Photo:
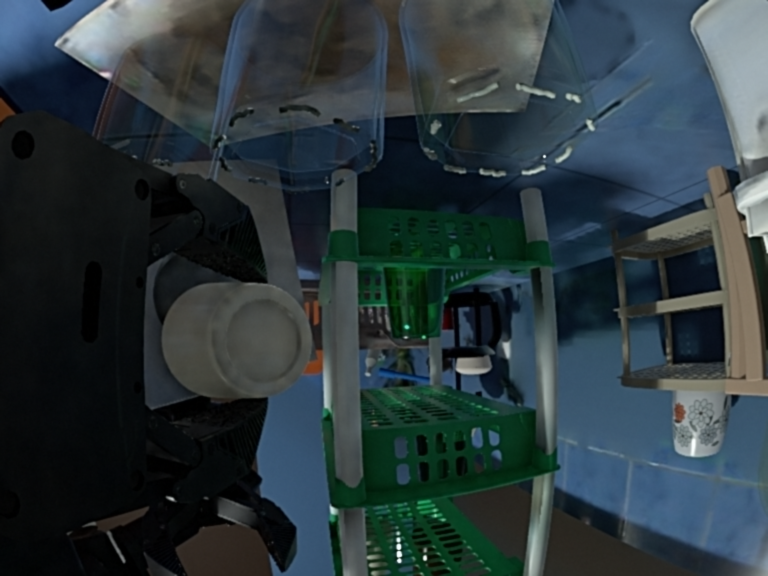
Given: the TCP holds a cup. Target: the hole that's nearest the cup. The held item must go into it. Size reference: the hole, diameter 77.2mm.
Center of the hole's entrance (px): (208, 293)
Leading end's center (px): (216, 340)
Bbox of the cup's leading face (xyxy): [161, 283, 267, 397]
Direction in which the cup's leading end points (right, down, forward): [-0.67, 0.13, 0.73]
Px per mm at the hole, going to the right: 1.4
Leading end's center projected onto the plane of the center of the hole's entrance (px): (214, 340)
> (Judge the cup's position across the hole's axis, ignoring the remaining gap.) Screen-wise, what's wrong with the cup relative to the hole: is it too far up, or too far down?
It's too far down on the screen.
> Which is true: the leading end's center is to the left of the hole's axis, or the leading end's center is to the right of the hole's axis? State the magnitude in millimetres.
5.8 mm right
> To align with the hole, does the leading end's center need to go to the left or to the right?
Left
